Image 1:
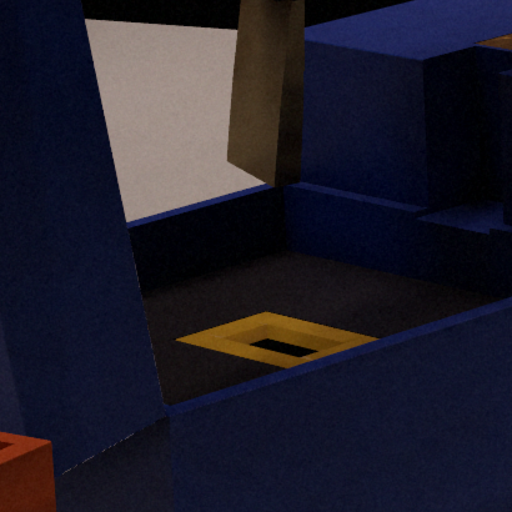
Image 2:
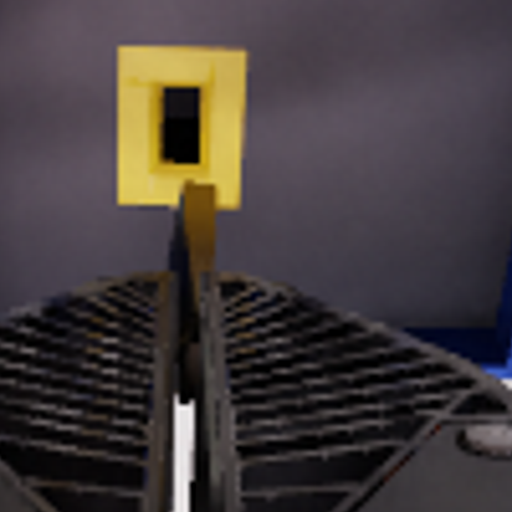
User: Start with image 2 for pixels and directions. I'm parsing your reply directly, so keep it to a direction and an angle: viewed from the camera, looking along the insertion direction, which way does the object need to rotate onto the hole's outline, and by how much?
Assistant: counterclockwise 8°

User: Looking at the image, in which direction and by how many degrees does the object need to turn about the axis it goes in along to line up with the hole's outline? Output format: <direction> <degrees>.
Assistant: counterclockwise 8

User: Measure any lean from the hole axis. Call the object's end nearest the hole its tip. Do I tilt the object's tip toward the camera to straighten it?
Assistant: Yes.

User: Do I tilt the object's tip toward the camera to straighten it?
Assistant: Yes.

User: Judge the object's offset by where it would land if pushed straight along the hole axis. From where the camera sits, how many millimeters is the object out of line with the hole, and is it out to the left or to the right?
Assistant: 2 mm, to the right

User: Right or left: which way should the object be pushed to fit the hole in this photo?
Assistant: It should be pushed to the left.

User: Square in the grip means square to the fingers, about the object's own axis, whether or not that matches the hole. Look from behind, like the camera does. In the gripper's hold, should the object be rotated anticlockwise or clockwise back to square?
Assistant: It should be rotated anticlockwise by 9 degrees.

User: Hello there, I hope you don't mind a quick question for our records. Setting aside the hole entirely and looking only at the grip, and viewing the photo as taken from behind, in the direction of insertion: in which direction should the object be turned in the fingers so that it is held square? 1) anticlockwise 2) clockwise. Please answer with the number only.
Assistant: 1
